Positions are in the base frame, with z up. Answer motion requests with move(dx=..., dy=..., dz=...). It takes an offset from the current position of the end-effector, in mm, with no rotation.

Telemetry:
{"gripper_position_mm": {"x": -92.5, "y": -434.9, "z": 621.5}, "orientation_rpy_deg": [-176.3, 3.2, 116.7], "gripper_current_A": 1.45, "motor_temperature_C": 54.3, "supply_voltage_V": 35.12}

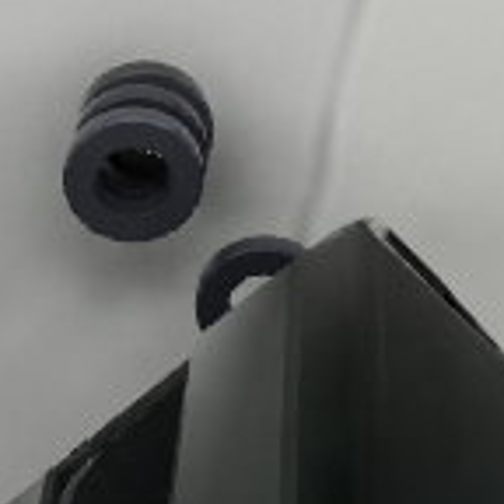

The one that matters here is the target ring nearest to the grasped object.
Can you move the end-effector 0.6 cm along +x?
move(dx=6.0, dy=0.0, dz=0.0)
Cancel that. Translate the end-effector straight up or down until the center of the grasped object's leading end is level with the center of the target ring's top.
move(dx=0.0, dy=0.0, dz=-2.1)
